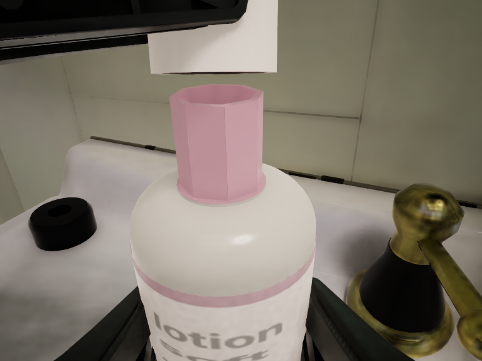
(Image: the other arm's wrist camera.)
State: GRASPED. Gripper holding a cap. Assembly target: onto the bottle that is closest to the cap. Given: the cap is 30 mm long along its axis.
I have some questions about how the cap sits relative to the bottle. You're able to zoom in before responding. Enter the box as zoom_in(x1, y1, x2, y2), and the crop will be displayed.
zoom_in(100, 0, 320, 220)
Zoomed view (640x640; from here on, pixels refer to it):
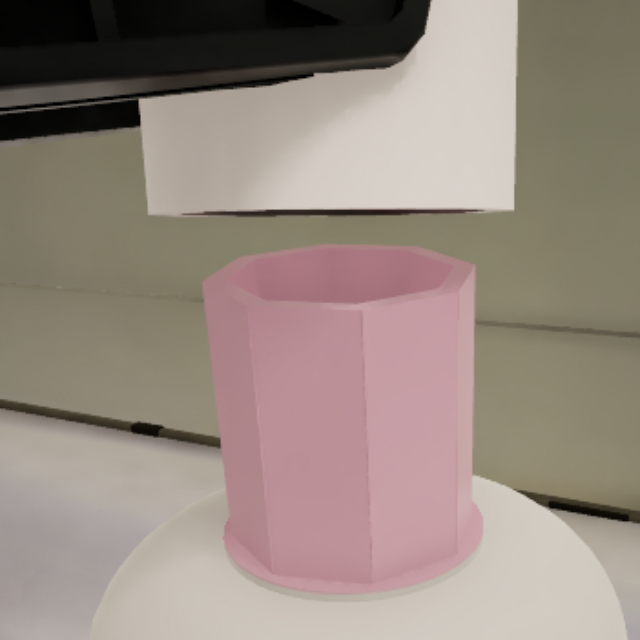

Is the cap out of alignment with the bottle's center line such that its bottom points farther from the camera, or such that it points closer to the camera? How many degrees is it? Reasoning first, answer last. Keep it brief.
If it were straight, the cap would be seen about 80° from end-on
It's seen about 91° from end-on
Its tail end leans 91 - 80 = 11° farther from the camera, so its bottom points closer to the camera
So: Closer, 11 degrees

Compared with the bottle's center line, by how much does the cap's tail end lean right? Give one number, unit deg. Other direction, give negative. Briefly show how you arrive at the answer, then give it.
Bottom at [333, 212]
10 mm back along its center line: [327, 45]
If it were straight, that would be at [323, 43]
The difference has a component of 3.9 px right
At about 16.2 px/mm, that's 3.9 / 16.2 = 0.2 mm
Its tail end leans asin(0.2 / 10) = 1° that way, so its bottom points left
So: 1

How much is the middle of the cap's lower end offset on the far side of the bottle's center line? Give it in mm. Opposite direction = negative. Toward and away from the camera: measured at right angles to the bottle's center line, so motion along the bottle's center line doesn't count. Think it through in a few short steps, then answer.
Bottom at [333, 212], bottle at [339, 272]
Gap along the axis ≈ 4.0 mm
Pushed straight on, it lands at [336, 273]
Its miss has a component of 0.9 px closer to the camera
Scale that way ≈ 3.58 px/mm
Offset = 0.9 / 3.58 = 0.3 mm
So: -0.3

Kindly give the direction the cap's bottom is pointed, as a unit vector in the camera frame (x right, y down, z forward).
[0.01, 0.96, 0.29]

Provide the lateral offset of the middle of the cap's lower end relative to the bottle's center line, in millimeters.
0.3 mm
